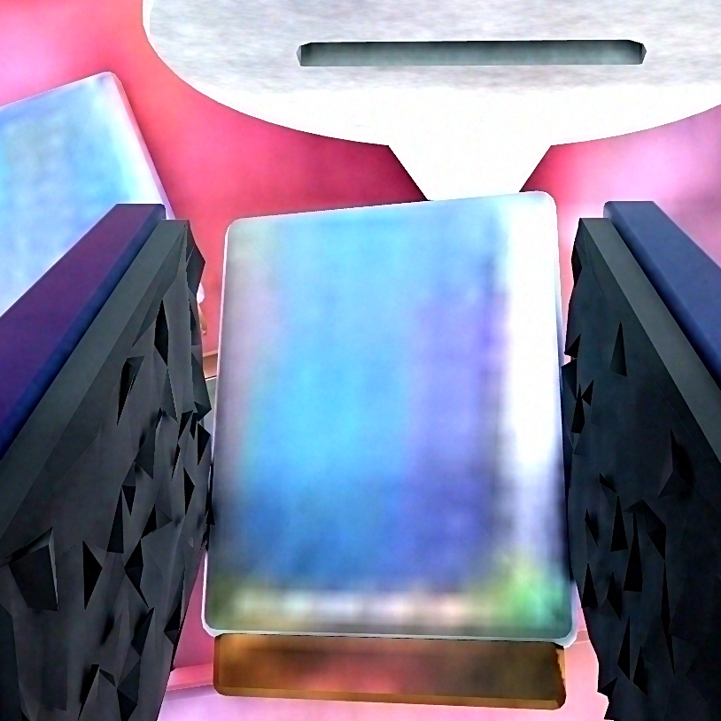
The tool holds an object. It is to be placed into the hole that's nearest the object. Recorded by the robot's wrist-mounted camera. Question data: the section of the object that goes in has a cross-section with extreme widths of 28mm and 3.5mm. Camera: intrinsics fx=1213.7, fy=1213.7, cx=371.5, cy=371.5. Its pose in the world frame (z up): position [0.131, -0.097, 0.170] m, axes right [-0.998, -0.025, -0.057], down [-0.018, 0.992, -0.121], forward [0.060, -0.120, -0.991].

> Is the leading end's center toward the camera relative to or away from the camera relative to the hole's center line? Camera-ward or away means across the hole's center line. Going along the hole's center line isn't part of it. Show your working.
Leading end at [391, 200], hole at [469, 53]
Gap along the axis ≈ 13.8 mm
Pushed straight in, it lands at [394, 42]
Its miss has a component of 10.9 px toward the camera
Scale that way ≈ 4.51 px/mm
Offset = 10.9 / 4.51 = 2.4 mm
=> Toward

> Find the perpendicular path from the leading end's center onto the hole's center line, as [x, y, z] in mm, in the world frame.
[-6.3, 0.0, -2.5]

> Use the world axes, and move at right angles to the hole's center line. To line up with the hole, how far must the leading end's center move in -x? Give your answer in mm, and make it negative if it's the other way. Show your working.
Move right ≈ 6.4 mm, along [-1.00, 0.00, -0.02]
Move away from the camera ≈ 2.4 mm, along [0.02, 0.00, -1.00]
x: 6.4 × -1.0 + 2.4 × 0.02 = -6.4 mm
=> +6.4

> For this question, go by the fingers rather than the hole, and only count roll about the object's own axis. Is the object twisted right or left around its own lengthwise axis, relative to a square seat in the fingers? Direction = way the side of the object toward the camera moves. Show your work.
Across its leading end, its midline runs from [232, 208] to [555, 191]
Square in the fingers, that would run from [229, 200] to [553, 200]
So it's rolled about 7° left
=> Left

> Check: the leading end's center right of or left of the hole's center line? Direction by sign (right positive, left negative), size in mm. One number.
-6.4

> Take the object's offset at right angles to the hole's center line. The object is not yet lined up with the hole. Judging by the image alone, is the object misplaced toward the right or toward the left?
Toward the left

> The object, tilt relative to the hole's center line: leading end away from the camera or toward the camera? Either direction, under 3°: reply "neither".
Away

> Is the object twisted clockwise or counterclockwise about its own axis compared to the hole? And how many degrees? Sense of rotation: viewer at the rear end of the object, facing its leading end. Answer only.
3° counterclockwise

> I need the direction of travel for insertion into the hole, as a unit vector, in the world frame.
[0.00, -1.00, 0.00]

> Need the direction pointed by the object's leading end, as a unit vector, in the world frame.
[0.03, -0.98, -0.19]

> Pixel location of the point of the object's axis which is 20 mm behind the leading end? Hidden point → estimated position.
[390, 432]

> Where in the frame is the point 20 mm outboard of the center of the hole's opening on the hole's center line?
[465, 281]
